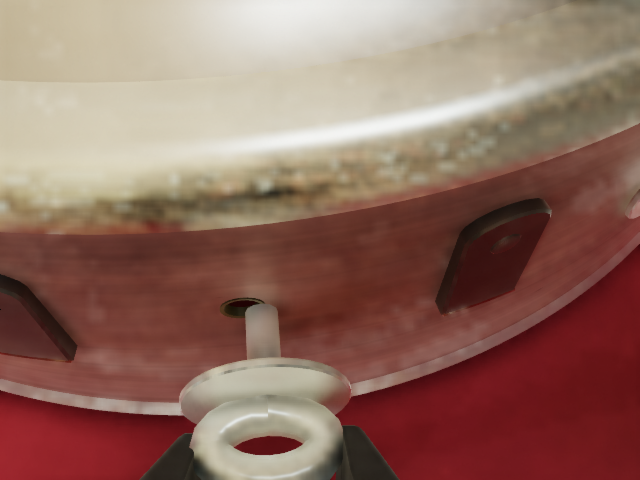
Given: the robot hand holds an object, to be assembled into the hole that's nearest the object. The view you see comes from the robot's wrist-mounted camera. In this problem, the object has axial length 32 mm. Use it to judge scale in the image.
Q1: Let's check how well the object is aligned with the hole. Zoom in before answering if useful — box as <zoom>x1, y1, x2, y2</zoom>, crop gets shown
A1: <zoom>90, 200, 370, 480</zoom>
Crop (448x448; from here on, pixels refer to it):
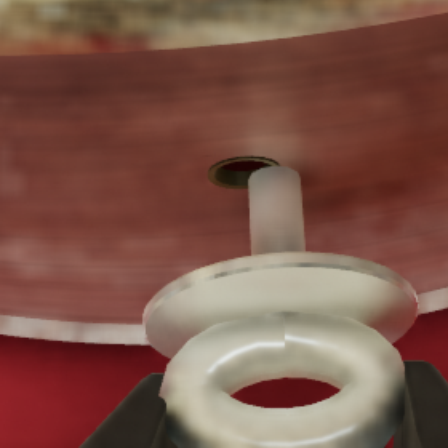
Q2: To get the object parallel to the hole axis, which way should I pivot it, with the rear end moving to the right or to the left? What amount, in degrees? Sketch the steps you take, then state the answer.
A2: Leading end at (274, 179)
20 mm back along its center line: (284, 358)
If it were straight, that would be at (288, 364)
The difference has a component of 3.7 px to the left
At about 10.25 px/mm, that's 3.7 / 10.25 = 0.4 mm
Its rear end leans asin(0.4 / 20) = 1° that way, so its leading end points to the right
Answer: 1° right
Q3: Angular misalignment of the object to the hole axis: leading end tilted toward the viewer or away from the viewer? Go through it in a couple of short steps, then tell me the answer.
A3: If it were straight, the object would be seen about 66° from end-on
It's seen about 60° from end-on
Its rear end leans 66 - 60 = 6° toward the viewer, so its leading end points away from the viewer
Answer: Away
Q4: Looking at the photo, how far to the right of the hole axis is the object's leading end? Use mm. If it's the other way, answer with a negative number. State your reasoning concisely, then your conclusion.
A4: Leading end at (274, 179), hole at (244, 174)
Gap along the axis ≈ 0.6 mm
Pushed straight in, it lands at (274, 173)
Its miss has a component of 29.3 px to the right
Scale that way ≈ 9.35 px/mm
Offset = 29.3 / 9.35 = 3.1 mm
Answer: 3.1
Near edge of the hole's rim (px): (243, 162)
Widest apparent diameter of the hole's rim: 58 px
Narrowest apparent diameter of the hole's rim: 23 px
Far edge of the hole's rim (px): (245, 186)
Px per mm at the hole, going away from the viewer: 3.8
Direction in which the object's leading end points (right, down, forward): [-0.10, -0.81, 0.58]
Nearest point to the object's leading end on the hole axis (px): (245, 179)
